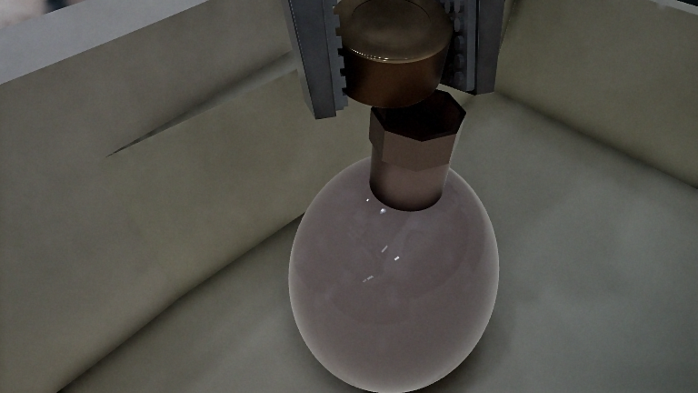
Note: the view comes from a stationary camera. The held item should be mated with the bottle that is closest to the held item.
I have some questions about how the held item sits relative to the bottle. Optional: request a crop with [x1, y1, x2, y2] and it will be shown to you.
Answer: [260, 0, 490, 230]
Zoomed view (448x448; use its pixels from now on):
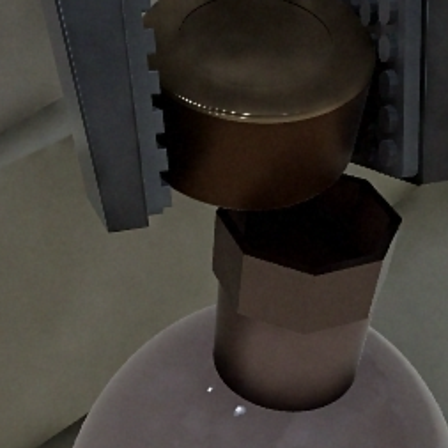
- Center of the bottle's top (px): [309, 214]
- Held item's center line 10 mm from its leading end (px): [251, 71]
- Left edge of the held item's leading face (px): [137, 123]
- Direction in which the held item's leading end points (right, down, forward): [-0.02, 0.55, 0.83]
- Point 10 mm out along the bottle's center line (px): [321, 146]
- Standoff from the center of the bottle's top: 4.1 mm
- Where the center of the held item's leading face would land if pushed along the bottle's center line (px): [241, 163]
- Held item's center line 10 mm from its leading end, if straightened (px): [250, 65]
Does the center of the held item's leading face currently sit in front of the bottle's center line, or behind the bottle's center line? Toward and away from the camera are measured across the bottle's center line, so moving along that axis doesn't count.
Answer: Behind
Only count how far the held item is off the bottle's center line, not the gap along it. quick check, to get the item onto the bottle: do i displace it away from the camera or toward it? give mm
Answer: toward the camera, 10.3 mm
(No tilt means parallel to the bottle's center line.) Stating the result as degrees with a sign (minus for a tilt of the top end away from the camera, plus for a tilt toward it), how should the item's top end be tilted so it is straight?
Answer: -8°
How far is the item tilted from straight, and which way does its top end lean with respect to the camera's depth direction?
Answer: 8 degrees, top end toward the camera
